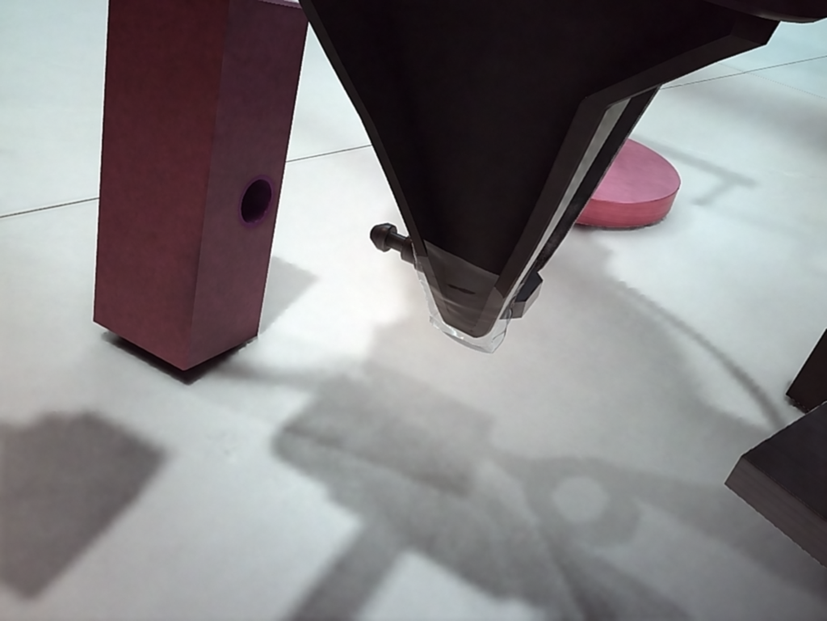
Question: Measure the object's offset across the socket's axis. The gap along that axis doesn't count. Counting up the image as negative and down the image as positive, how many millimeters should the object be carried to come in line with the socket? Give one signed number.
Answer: +3.5 mm
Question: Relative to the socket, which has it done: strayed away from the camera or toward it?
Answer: away
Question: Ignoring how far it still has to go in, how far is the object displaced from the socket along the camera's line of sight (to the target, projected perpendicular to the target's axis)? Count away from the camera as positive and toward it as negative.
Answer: +2.5 mm
